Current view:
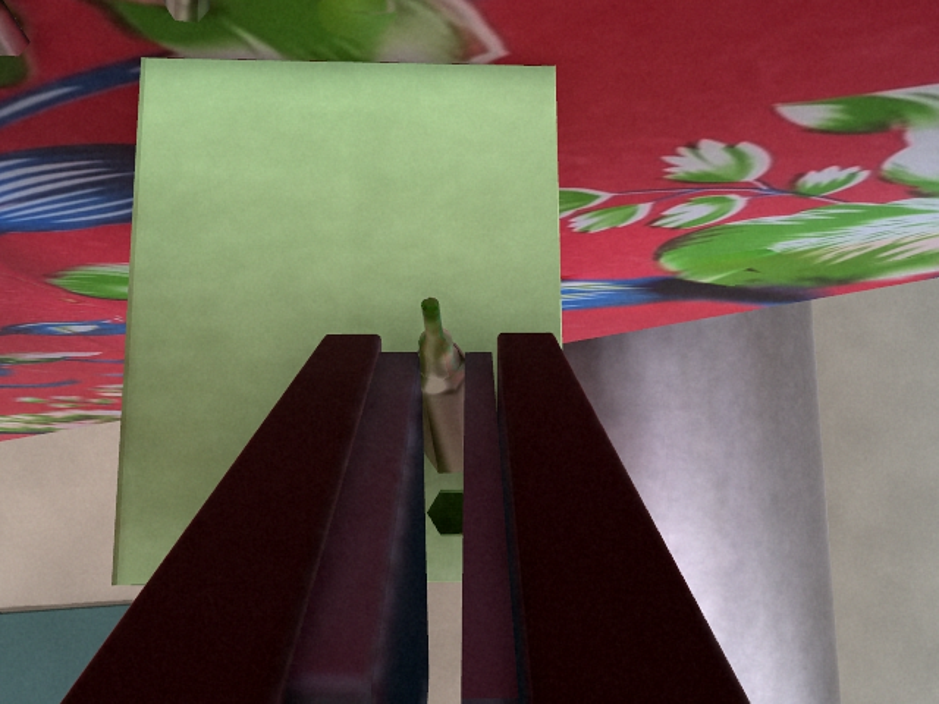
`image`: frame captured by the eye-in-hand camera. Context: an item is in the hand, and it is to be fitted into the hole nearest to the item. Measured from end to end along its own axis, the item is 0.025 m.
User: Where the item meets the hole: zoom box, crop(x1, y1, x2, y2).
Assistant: crop(250, 200, 680, 630)
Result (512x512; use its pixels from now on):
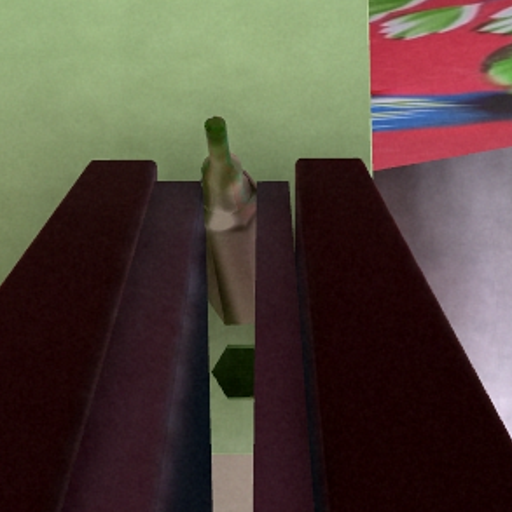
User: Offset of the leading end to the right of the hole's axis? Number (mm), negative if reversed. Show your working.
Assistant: Leading end at [241, 303], hole at [244, 371]
Gap along the axis ≈ 27.6 mm
Pushed straight in, it lands at [230, 322]
Its miss has a component of 14.4 px to the left
Scale that way ≈ 10.25 px/mm
Offset = 14.4 / 10.25 = 1.4 mm
=> -1.4
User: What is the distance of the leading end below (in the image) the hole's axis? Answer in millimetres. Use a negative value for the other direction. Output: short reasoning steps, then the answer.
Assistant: Leading end at [241, 303], hole at [244, 371]
Gap along the axis ≈ 27.6 mm
Pushed straight in, it lands at [230, 322]
Its miss has a component of 49.6 px toward the top of the picture
Scale that way ≈ 10.33 px/mm
Offset = 49.6 / 10.33 = 4.8 mm
=> -4.8
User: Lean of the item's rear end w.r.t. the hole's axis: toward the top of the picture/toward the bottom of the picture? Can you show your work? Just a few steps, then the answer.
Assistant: Leading end at [241, 303]
20 mm back along its center line: [221, 168]
If it were straight, that would be at [256, 280]
The difference has a component of 115.4 px toward the top of the picture
At about 17.25 px/mm, that's 115.4 / 17.25 = 6.7 mm
Its rear end leans asin(6.7 / 20) = 20° that way, so its leading end points toward the bottom of the picture
=> up
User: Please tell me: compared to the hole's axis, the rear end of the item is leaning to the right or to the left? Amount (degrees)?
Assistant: left, 6 degrees
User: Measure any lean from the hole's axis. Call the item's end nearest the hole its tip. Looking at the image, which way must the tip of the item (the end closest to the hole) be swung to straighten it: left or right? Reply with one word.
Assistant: left
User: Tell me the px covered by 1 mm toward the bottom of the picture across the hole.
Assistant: 10.4
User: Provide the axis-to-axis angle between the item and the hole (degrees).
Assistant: 20 degrees
